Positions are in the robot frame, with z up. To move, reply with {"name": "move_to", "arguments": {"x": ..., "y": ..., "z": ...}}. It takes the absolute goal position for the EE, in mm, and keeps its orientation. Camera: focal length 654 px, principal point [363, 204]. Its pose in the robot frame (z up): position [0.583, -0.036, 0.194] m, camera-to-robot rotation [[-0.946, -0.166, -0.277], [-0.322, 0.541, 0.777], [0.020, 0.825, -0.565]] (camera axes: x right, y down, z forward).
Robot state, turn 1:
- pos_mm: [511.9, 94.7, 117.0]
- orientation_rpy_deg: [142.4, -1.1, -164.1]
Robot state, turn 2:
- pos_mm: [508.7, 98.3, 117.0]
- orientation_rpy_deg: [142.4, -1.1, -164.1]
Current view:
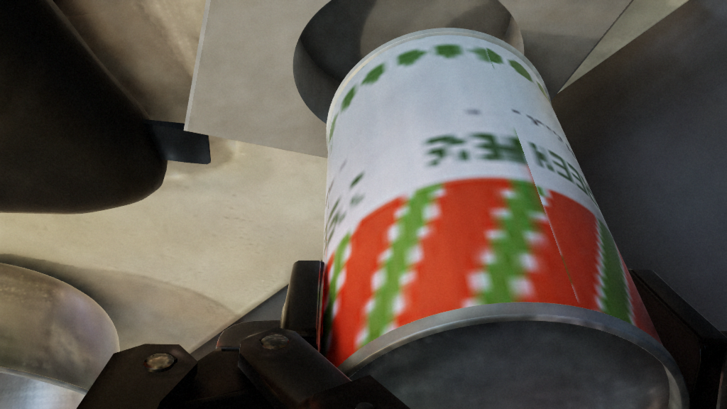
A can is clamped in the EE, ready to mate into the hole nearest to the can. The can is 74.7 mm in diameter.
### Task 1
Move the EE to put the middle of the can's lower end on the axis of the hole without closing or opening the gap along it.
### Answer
{"name": "move_to", "arguments": {"x": 522.4, "y": 89.1, "z": 117.0}}
